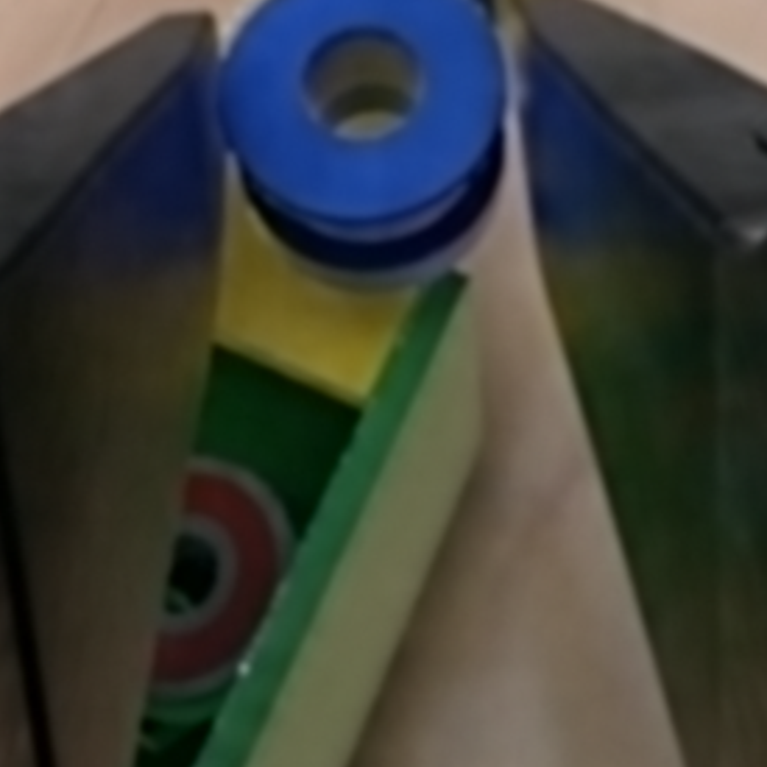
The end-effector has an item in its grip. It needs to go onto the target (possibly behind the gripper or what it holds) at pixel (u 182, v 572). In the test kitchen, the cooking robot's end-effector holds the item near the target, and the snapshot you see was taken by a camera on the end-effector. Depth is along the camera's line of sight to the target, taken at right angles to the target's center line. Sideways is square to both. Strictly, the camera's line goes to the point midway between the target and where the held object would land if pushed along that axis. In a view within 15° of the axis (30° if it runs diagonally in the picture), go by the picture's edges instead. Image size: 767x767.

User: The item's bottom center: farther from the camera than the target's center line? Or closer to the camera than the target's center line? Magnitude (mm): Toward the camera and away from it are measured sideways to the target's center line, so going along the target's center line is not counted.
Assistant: farther, 11.1 mm
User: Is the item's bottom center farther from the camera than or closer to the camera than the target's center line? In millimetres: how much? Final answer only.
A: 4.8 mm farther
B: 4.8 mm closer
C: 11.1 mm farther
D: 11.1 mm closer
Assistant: C
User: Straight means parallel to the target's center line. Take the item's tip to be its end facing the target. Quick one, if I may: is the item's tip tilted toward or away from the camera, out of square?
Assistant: Away
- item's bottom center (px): [375, 163]
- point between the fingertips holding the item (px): [368, 63]
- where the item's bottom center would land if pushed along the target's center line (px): [403, 338]
